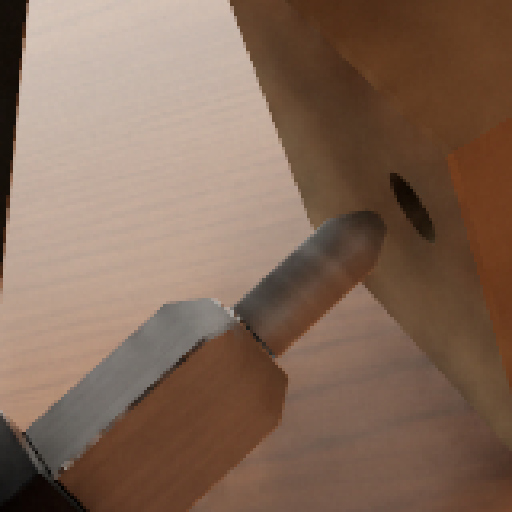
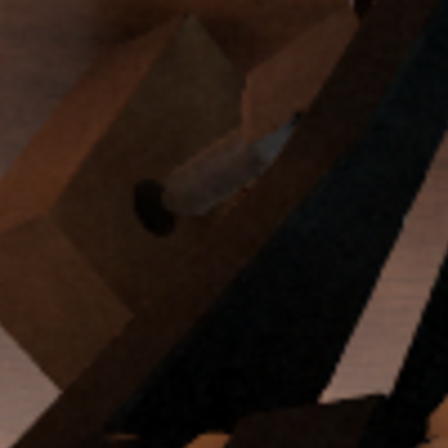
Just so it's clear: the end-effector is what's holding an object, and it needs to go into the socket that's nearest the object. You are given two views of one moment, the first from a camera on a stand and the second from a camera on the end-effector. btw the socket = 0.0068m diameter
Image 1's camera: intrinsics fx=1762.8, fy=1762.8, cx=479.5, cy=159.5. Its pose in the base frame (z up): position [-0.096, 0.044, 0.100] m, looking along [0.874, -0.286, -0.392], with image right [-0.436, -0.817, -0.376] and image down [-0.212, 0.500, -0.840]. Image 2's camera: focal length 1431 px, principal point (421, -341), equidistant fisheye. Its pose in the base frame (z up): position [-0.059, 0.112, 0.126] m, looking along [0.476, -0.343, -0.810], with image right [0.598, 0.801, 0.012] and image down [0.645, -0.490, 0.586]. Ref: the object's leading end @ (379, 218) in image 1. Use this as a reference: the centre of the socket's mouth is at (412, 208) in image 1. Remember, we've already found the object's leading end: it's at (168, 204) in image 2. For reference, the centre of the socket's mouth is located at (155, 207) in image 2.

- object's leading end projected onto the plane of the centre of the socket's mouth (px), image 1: (411, 198)
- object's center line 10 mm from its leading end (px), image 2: (235, 160)
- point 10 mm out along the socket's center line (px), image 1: (310, 271)

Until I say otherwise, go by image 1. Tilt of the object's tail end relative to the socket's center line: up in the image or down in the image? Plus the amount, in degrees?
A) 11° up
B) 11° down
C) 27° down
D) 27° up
B

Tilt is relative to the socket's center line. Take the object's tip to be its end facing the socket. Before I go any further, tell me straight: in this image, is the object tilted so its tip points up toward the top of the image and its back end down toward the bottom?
Yes
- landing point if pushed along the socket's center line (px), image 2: (147, 213)
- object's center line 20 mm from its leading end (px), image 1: (193, 389)
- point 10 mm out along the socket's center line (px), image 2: (221, 180)

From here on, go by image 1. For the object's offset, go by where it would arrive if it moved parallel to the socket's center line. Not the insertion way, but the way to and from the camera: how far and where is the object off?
1.4 mm too close to the camera

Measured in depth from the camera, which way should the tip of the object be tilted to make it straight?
Away from the camera

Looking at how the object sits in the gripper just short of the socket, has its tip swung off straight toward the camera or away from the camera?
Its tip has swung 4° toward the camera.

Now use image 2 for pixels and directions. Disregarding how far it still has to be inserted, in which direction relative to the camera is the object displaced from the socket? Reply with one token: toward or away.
toward

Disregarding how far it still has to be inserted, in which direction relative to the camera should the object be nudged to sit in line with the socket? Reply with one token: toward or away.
away
